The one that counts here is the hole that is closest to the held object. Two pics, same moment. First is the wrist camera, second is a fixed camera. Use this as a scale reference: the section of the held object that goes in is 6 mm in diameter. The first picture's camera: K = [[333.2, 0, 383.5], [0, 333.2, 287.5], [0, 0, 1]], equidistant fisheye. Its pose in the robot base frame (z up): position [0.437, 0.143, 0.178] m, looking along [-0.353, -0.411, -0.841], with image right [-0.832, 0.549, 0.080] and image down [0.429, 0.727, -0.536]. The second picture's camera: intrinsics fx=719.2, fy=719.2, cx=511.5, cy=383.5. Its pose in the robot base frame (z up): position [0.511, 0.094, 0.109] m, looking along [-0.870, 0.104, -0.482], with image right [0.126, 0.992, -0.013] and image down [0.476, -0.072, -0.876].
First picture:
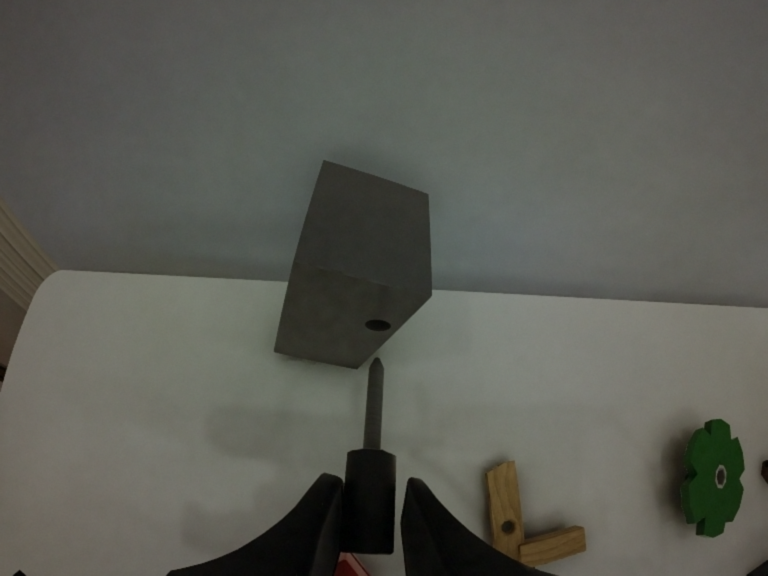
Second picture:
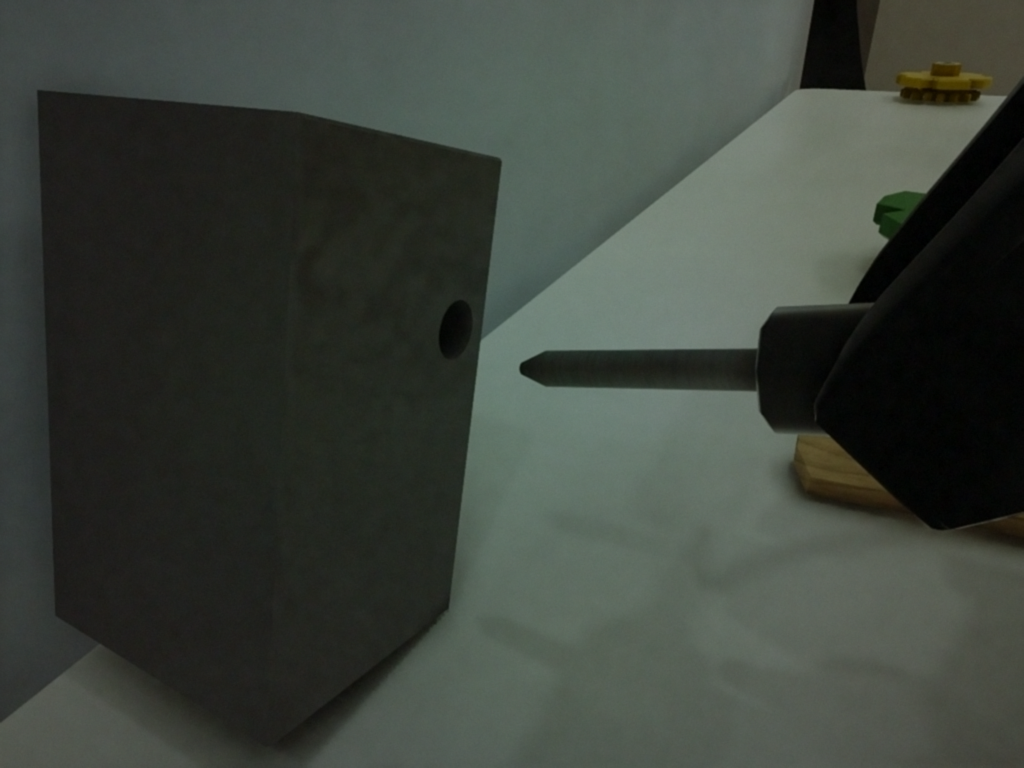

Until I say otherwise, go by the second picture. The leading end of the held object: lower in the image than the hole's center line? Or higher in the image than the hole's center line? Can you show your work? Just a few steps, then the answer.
Leading end at (521, 368), hole at (456, 330)
Gap along the axis ≈ 12.2 mm
Pushed straight in, it lands at (460, 353)
Its miss has a component of 21.6 px down in the image
Scale that way ≈ 5.8 px/mm
Offset = 21.6 / 5.8 = 3.7 mm
Answer: lower
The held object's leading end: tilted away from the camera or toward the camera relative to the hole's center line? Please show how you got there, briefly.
If it were straight, the held object would be seen about 64° from end-on
It's seen about 58° from end-on
Its rear end leans 64 - 58 = 6° toward the camera, so its leading end points away from the camera
Answer: away
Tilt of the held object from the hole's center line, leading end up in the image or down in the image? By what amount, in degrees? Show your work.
Leading end at (521, 368)
30 mm back along its center line: (697, 369)
If it were straight, that would be at (697, 412)
The difference has a component of 41.4 px up in the image
At about 6.82 px/mm, that's 41.4 / 6.82 = 6.1 mm
Its rear end leans asin(6.1 / 30) = 12° that way, so its leading end points down in the image
Answer: down, 12 deg
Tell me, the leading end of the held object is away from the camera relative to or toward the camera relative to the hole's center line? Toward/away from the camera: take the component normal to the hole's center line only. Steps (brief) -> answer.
The second picture: leading end at (521, 368), hole at (456, 330)
The first picture: leading end at (377, 358), hole at (377, 325)
Let g be the gap along the axis, d the offset away from the second picture's camera, and s the offset downward in the second picture
s ≈ 3.7 mm
In the second picture it looks 12.0 mm out along the axis: 0.85 g + 0.52 d - 0.01 s = 12.0
In the first picture it looks 0.7 mm across the axis (right is positive): 0.85 d - 0.52 s = 0.7
Solving: g = 12.3 mm, d = 3.1 mm
Answer: away
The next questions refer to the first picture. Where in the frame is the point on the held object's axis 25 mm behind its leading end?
(373, 415)
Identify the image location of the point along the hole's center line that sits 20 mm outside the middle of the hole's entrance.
(374, 373)
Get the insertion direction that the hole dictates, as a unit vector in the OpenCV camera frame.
[0.06, -0.84, 0.54]
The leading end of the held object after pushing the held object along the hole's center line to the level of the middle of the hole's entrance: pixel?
(379, 330)
